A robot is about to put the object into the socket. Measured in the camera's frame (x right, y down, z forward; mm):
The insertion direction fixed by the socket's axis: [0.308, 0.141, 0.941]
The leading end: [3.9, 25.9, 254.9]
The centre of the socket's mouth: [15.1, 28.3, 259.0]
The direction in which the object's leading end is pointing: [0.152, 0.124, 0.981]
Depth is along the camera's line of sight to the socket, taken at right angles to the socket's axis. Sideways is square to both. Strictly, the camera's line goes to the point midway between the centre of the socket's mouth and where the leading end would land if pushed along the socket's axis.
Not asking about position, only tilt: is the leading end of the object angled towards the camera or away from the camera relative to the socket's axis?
Away
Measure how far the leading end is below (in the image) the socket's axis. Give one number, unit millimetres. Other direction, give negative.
-0.3
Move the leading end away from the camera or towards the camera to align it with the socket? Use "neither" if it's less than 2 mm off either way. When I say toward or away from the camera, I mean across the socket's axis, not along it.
Towards
